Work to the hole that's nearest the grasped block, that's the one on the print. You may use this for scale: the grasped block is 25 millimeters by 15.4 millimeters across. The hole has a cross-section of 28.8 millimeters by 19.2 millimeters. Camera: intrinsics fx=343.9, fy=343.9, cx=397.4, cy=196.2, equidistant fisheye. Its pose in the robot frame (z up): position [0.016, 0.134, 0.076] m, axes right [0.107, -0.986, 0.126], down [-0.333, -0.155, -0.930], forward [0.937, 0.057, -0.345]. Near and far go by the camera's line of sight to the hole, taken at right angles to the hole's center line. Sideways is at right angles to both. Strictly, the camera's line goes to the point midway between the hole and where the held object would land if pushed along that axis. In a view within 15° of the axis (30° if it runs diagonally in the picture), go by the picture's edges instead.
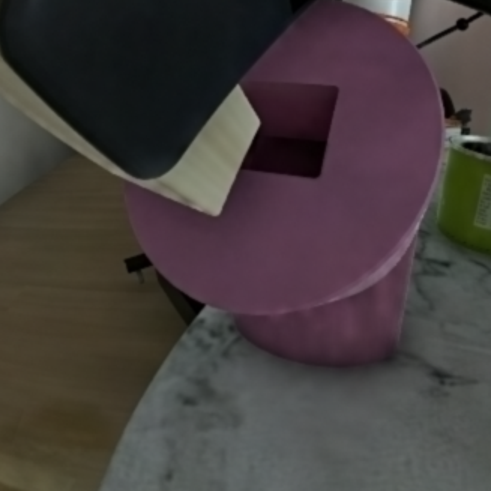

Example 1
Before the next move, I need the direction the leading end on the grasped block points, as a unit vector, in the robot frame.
[0.78, 0.05, -0.62]

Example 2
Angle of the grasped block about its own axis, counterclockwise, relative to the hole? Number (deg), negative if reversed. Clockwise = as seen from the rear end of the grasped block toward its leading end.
-9

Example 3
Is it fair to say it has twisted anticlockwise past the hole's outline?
No

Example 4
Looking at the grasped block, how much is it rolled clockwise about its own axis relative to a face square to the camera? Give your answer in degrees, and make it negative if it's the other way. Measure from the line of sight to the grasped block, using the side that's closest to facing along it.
-17

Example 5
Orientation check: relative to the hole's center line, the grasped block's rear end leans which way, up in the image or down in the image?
up

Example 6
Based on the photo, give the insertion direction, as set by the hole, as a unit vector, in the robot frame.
[0.82, 0.03, -0.57]

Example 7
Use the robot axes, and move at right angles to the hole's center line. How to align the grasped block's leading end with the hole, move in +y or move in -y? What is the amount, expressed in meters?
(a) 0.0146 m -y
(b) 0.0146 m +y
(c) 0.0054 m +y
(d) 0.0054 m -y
d
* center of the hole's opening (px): (259, 123)
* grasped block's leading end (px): (178, 148)
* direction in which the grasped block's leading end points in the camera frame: [-0.04, 0.31, 0.95]
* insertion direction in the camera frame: [-0.02, 0.25, 0.97]
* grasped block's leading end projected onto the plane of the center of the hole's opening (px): (218, 176)
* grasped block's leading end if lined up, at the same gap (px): (230, 84)
